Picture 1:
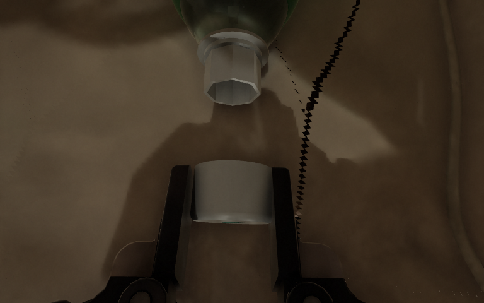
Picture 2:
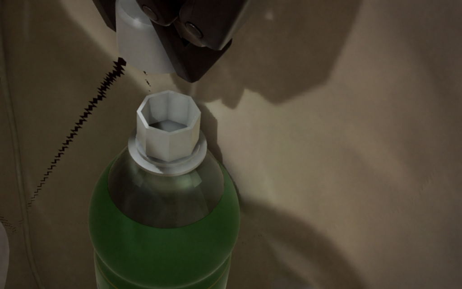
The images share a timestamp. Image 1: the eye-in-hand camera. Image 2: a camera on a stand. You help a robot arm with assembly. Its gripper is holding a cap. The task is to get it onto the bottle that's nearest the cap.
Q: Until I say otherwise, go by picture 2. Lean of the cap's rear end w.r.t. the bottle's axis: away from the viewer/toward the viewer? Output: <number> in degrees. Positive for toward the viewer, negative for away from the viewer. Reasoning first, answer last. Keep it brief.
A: If it were straight, the cap would be seen about 50° from end-on
It's seen about 49° from end-on
Its rear end leans 50 - 49 = 1° toward the viewer, so its leading end points away from the viewer
So: 1

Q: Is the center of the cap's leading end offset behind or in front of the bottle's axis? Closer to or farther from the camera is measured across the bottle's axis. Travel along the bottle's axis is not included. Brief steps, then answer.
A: Picture 2: leading end at (160, 43), bottle at (169, 111)
Picture 1: leading end at (234, 170), bottle at (232, 93)
Let g be the gap along the axis, d the offset away from picture 2's camera, and s the offset to the right in picture 2
s ≈ -4.1 mm
In picture 2 it looks 23.3 mm out along the axis: 0.7 g + 0.71 d + 0.01 s = 23.3
In picture 1 it looks 1.8 mm across the axis (right is positive): 0.7 d - 0.71 s = 1.8
Solving: g = 35.0 mm, d = -1.6 mm
So: in front

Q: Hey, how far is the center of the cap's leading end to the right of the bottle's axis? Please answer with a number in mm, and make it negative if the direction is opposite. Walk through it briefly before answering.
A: Leading end at (160, 43), bottle at (169, 111)
Gap along the axis ≈ 34.7 mm
Pushed straight on, it lands at (158, 114)
Its miss has a component of 10.6 px to the left
Scale that way ≈ 2.61 px/mm
Offset = 10.6 / 2.61 = 4.1 mm
So: -4.1

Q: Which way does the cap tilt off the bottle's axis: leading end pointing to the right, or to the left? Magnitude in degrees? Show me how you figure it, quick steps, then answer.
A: Leading end at (160, 43)
10 mm back along its center line: (161, 21)
If it were straight, that would be at (161, 20)
The difference has a component of 0.0 px to the right
At about 3.0 px/mm, that's 0.0 / 3.0 = 0.0 mm
Its rear end leans asin(0.0 / 10) = 0° that way
So: 0 degrees
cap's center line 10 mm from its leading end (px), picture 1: (233, 197)
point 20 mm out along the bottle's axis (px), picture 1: (230, 137)
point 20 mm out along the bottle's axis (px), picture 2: (171, 73)
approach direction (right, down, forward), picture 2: [-0.10, 0.67, 0.74]
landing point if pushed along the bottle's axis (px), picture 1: (236, 89)

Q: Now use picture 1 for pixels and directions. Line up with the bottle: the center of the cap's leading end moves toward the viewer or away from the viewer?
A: away

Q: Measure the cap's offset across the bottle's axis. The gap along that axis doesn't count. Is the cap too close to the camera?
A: Yes.
